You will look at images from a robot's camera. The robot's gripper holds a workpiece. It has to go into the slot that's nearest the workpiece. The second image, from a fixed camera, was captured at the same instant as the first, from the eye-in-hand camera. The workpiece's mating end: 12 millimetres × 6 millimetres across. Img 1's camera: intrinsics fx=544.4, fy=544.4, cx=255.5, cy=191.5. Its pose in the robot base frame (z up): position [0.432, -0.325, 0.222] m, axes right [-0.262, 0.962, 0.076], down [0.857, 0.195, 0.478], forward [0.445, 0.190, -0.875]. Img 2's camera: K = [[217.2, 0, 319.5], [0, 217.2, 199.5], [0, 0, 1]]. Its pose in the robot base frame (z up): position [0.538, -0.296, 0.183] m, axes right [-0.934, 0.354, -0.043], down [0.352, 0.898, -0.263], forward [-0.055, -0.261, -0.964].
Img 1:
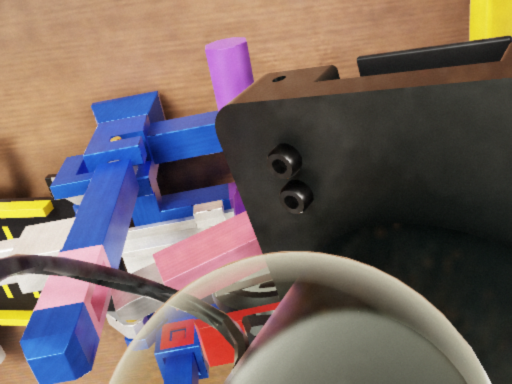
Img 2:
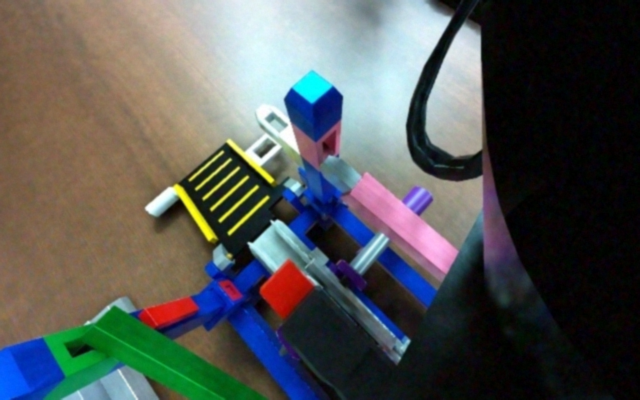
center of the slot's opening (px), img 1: [100, 290]
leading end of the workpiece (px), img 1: [115, 305]
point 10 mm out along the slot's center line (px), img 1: [139, 282]
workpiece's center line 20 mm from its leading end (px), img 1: [187, 270]
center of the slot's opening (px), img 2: [329, 148]
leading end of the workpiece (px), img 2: [323, 161]
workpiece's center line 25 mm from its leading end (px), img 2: [375, 205]
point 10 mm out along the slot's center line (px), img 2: [349, 165]
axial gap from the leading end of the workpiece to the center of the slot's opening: 2.2 mm
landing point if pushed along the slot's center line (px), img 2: [319, 157]
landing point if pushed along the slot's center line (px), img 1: [107, 306]
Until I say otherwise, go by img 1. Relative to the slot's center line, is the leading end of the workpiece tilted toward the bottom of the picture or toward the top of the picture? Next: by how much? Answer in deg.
down, 15°
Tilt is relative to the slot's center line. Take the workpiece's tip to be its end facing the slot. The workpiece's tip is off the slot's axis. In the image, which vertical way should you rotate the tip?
Up
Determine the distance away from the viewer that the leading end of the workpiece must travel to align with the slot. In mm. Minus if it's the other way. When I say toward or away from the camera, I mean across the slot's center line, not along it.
-3.1
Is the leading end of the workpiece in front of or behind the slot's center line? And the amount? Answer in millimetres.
behind, 3.1 mm
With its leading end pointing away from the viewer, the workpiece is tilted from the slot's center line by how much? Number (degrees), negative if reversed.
-10
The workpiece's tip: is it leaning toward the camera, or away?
toward
